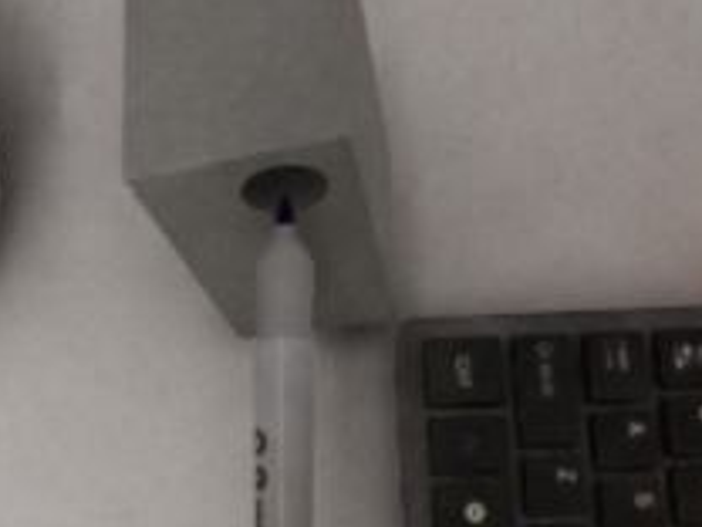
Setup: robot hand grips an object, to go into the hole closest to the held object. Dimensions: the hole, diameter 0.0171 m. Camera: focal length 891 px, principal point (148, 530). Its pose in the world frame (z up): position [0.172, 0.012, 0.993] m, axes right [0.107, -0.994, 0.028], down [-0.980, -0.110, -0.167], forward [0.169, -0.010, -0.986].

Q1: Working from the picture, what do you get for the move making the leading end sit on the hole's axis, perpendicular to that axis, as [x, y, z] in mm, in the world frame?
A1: [0.0, 0.0, -0.3]

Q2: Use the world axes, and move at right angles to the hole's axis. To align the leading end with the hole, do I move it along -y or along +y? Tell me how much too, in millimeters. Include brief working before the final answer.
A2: Move right ≈ -0.1 mm, along [0.10, -0.98, 0.19]
Move to the far side ≈ 0.3 mm, along [0.02, -0.19, -0.98]
y: -0.1 × -0.98 + 0.3 × -0.19 = 0.0 mm
=> 0.0 mm

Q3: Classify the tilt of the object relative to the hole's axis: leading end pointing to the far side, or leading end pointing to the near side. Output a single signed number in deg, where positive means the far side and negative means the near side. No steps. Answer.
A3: -7

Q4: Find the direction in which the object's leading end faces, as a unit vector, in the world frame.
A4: [0.99, 0.10, 0.12]

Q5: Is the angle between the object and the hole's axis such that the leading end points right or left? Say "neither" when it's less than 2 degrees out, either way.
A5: neither

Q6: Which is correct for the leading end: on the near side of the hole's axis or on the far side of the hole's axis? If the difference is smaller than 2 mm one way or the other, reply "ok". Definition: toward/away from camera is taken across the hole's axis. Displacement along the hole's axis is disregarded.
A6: ok
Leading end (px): (284, 193)
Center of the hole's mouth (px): (284, 190)
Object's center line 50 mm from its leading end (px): (284, 448)
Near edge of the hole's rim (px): (284, 165)
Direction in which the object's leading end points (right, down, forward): [0.01, -1.00, 0.05]
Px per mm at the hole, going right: 5.2
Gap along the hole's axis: 1.0 mm
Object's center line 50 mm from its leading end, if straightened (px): (290, 441)
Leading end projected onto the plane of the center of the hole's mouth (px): (284, 189)
